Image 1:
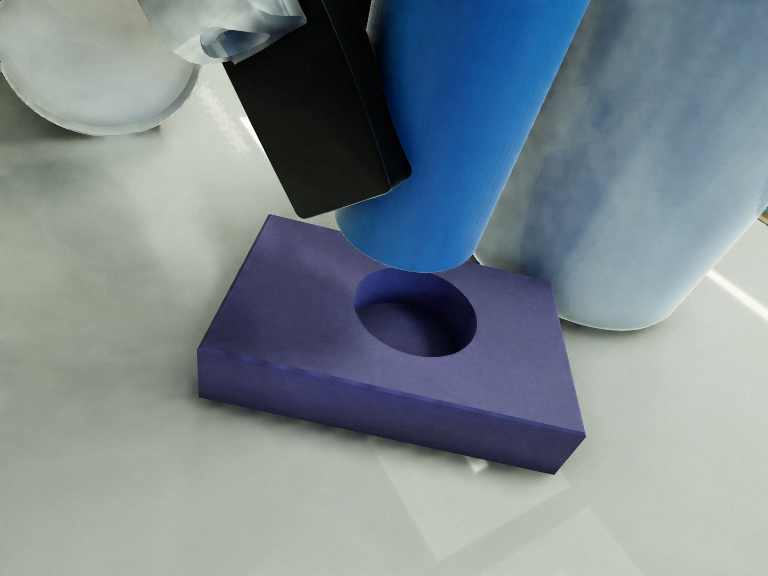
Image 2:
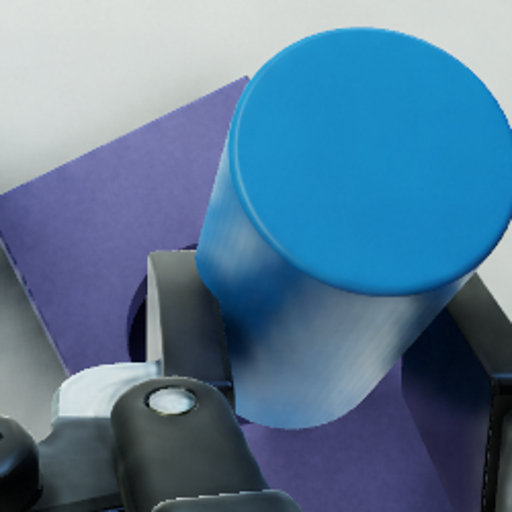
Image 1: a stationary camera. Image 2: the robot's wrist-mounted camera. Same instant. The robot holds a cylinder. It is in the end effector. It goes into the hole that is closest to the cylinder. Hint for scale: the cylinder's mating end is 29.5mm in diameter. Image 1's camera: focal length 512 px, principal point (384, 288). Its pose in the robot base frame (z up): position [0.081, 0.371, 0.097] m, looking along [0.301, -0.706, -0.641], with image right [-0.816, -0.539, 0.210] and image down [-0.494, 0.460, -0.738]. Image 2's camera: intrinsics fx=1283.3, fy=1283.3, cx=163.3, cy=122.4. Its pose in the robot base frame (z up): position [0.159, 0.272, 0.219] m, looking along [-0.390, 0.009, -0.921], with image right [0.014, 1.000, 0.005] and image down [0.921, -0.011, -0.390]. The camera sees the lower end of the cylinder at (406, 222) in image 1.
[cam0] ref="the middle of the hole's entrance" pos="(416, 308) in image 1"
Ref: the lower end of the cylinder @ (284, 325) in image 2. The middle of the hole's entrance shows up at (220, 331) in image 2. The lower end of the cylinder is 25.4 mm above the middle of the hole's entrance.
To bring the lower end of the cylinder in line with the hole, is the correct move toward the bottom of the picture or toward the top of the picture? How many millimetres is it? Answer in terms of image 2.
5 mm up

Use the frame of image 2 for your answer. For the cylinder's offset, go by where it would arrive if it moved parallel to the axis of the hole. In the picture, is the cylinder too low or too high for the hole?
It's too low in the picture.

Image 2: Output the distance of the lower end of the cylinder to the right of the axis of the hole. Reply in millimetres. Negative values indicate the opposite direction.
8

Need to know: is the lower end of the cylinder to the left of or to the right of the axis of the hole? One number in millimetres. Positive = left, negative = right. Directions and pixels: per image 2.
-8

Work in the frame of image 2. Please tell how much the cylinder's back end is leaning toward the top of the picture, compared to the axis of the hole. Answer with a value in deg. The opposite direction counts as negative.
2.6

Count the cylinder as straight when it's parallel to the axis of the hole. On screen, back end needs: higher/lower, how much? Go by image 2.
Lower, 2.6°
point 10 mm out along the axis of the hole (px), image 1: (427, 276)
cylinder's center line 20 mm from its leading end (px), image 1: (434, 133)
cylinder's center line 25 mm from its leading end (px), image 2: (315, 266)
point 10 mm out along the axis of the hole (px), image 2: (223, 315)
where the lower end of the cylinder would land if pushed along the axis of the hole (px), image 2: (270, 364)
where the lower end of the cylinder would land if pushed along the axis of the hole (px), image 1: (380, 312)
